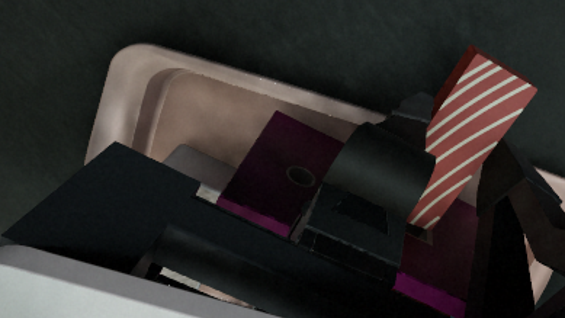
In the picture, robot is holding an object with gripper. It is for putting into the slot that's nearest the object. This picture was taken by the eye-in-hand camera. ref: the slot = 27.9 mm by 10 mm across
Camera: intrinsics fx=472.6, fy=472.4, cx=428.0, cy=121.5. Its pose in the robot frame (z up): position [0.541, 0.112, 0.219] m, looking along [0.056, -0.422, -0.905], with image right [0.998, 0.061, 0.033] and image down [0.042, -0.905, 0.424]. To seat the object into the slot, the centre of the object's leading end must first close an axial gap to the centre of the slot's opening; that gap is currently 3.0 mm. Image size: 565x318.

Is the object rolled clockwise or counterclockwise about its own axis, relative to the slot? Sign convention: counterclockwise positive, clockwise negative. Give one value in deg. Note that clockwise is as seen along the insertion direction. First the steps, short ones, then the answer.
Across its leading end, its midline runs from [370, 202] to [428, 223]
Matched to the slot, that would run from [370, 199] to [429, 227]
So it's rolled about 9° counterclockwise
Answer: 9
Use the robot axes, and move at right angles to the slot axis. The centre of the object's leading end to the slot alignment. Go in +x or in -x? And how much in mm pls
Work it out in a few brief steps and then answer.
Move right ≈ 0.4 mm, along [0.84, -0.43, 0.32]
Move away from the camera ≈ -0.8 mm, along [0.29, -0.15, -0.95]
x: 0.4 × 0.84 + -0.8 × 0.29 = 0.1 mm
Answer: 0.1 mm +x
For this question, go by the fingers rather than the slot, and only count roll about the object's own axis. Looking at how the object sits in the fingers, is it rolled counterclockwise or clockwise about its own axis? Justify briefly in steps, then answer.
Across its leading end, its midline runs from [370, 202] to [428, 223]
Square in the fingers, that would run from [370, 198] to [429, 227]
So it's rolled about 10° counterclockwise
Answer: counterclockwise
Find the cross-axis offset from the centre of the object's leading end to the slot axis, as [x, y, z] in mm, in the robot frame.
[0.1, -0.1, 0.9]
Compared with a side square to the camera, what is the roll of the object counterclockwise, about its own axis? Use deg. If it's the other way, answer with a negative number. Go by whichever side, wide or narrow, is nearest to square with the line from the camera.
28
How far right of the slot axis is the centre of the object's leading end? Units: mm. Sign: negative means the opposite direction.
-0.4
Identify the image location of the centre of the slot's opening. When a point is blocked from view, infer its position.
[397, 220]
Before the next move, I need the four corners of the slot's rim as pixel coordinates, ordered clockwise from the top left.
[367, 198], [426, 226], [427, 241], [365, 213]
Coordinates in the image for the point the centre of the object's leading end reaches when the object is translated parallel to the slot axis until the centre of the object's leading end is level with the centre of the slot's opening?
[396, 218]
